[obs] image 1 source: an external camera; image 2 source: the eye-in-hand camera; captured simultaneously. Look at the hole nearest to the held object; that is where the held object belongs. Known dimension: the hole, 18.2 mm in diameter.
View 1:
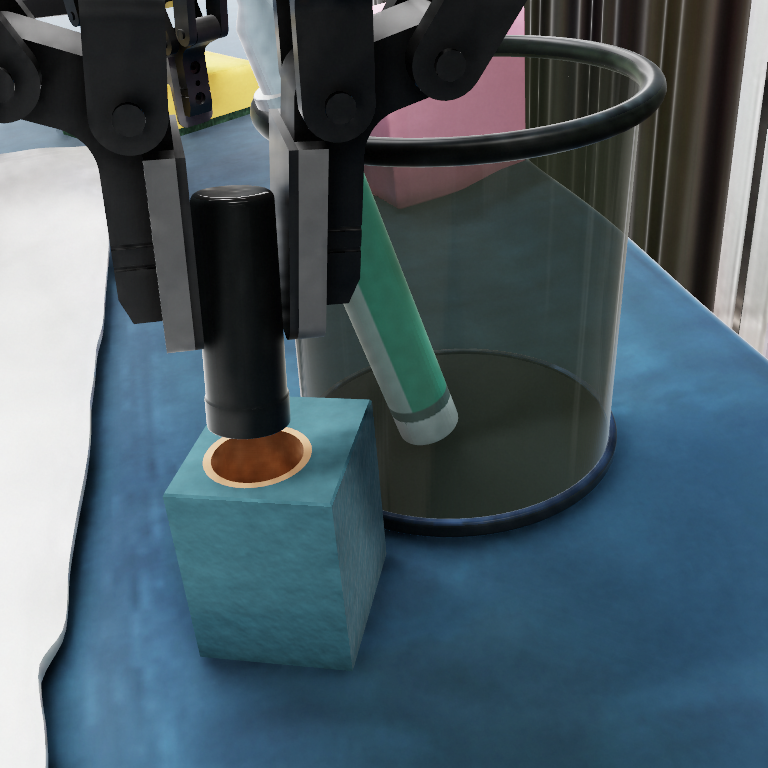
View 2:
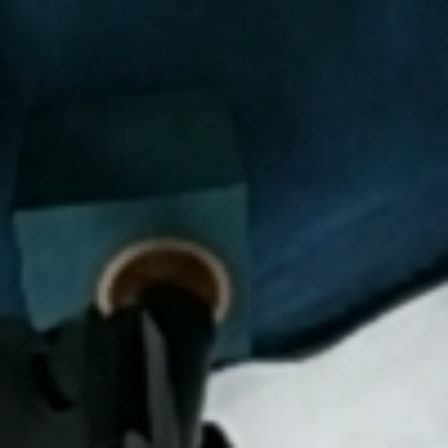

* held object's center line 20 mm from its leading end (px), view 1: [241, 323]
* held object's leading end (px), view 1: [249, 422]
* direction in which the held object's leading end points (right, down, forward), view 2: [0.19, -0.58, 0.79]
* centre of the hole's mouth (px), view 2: [163, 296]
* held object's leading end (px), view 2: [167, 325]
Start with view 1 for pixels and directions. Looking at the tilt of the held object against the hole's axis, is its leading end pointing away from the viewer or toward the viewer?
toward
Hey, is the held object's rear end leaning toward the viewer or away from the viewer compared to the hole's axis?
away
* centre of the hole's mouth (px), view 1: [257, 455]
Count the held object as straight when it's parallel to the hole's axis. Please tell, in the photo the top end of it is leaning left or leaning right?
right
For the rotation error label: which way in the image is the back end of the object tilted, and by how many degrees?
Right, 4.9°
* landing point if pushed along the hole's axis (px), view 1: [254, 455]
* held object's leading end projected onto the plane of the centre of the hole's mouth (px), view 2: [164, 299]
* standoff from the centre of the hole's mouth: 7.6 mm
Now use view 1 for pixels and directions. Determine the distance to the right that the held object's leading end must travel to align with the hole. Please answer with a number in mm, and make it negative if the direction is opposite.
0.5
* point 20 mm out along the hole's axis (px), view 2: [170, 371]
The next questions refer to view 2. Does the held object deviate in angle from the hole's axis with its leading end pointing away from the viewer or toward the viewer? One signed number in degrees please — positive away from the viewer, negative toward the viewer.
1.3
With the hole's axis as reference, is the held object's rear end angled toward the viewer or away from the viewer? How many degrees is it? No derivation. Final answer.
1.3° toward
